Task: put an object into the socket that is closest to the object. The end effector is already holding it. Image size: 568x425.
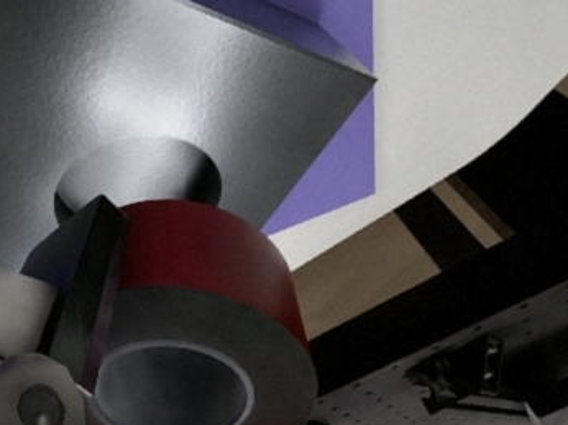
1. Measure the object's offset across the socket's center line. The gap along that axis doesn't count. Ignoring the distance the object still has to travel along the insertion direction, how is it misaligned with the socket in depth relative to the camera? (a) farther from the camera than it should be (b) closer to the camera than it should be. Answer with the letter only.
b
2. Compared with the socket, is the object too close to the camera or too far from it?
Too close
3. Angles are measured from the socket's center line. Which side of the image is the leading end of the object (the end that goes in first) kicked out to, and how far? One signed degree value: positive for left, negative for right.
-14°
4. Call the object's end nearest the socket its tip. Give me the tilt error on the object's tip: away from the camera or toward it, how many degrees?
Away from the camera, 15°
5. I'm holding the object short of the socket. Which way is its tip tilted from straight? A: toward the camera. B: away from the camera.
B
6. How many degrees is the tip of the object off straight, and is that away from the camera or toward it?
15°, away from the camera
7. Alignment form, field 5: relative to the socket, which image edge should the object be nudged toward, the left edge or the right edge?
Left edge
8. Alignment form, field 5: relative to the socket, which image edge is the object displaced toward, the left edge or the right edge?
Right edge
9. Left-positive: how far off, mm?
-2.9 mm
